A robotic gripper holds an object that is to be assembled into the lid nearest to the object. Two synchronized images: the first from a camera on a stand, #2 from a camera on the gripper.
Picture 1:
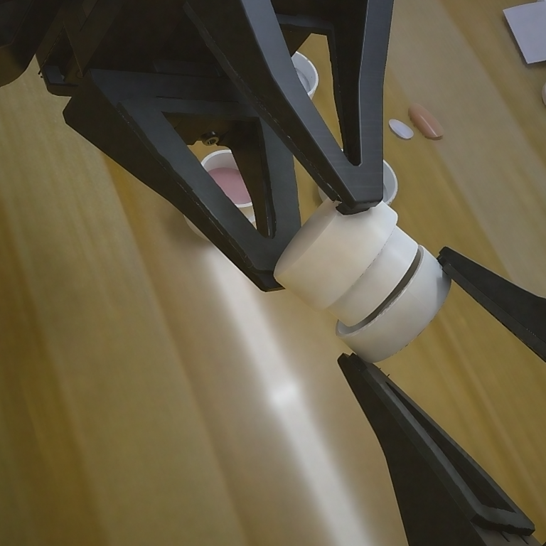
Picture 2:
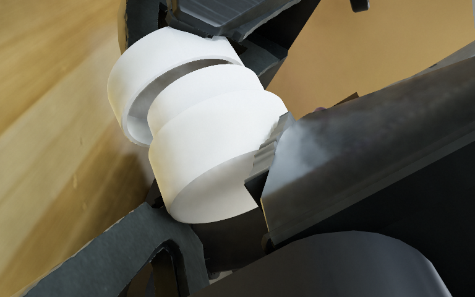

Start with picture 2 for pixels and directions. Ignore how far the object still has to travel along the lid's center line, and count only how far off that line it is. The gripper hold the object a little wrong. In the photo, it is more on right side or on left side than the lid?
Right side

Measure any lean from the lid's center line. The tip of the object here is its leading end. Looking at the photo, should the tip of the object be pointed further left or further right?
It should be pointed further left.
